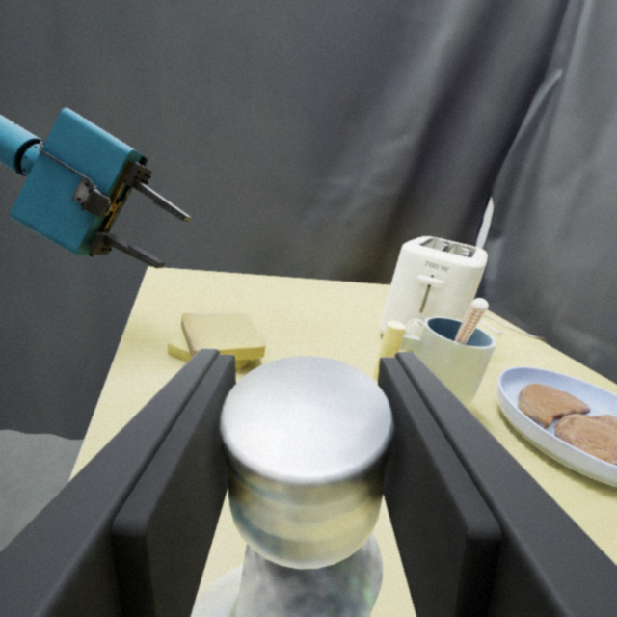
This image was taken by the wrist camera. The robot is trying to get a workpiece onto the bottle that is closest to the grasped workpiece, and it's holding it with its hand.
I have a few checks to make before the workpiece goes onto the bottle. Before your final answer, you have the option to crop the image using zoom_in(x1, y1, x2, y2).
zoom_in(90, 247, 460, 617)
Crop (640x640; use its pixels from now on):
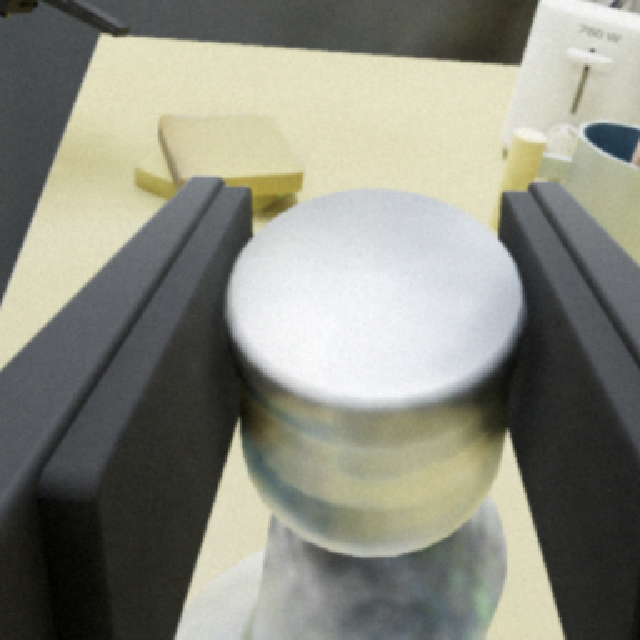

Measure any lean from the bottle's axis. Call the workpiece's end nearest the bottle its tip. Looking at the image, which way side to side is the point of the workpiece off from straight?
Right

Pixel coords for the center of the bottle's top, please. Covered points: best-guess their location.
[389, 523]

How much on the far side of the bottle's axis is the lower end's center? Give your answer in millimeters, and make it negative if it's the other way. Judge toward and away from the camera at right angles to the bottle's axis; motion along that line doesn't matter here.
2.9

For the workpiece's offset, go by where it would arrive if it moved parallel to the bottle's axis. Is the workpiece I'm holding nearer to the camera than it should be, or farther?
It's farther than it should be.

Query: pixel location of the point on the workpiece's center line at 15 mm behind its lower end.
[375, 325]

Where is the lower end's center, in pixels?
[373, 421]

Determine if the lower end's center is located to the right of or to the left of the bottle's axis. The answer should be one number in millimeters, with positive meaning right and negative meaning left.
-4.5

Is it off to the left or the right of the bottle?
left

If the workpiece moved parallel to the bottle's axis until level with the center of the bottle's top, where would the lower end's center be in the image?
[357, 488]

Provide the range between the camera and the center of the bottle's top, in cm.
8.6 cm

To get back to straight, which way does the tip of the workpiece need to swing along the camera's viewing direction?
Toward the camera

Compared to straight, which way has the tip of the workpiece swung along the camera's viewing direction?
Away from the camera

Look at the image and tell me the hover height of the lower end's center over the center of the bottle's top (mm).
11.0

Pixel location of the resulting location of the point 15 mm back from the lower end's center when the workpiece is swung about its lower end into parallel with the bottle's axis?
[396, 316]

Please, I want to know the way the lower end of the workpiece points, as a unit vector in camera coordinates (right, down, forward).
[-0.02, 0.88, 0.47]
